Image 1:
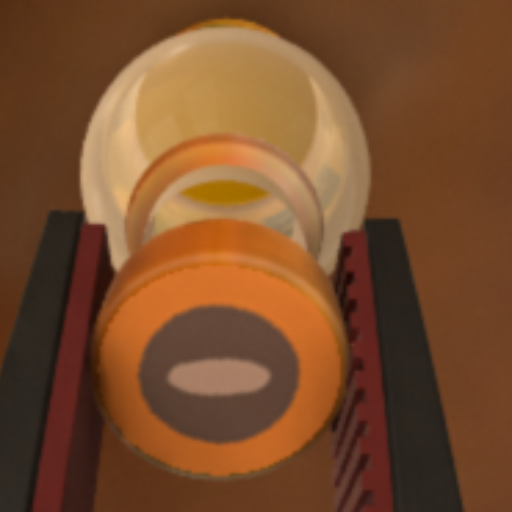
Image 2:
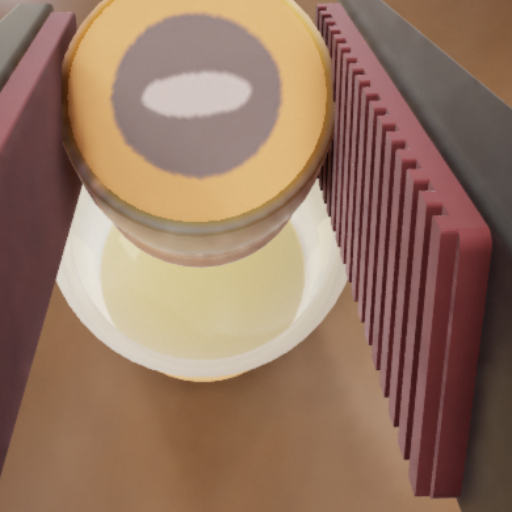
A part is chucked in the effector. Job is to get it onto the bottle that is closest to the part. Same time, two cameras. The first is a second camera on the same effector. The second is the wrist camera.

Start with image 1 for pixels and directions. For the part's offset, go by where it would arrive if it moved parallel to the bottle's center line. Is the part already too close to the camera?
No
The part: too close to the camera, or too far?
Too far
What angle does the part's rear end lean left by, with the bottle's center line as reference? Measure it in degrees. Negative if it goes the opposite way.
0.7
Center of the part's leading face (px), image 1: (221, 331)
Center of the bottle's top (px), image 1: (224, 240)
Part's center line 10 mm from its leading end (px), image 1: (219, 363)
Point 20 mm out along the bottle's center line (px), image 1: (223, 280)
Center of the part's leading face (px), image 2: (198, 127)
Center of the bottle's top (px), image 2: (200, 152)
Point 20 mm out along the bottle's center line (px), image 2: (199, 115)
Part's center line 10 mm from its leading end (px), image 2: (197, 103)
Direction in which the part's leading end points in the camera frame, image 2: [0.03, 0.13, 0.99]
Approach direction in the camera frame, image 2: [0.02, 0.15, 0.99]
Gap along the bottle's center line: 28.8 mm
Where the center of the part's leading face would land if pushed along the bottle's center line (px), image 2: (199, 179)
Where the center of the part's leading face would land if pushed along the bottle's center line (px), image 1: (222, 263)
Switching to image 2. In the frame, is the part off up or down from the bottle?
down
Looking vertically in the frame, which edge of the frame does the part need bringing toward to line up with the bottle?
The top edge
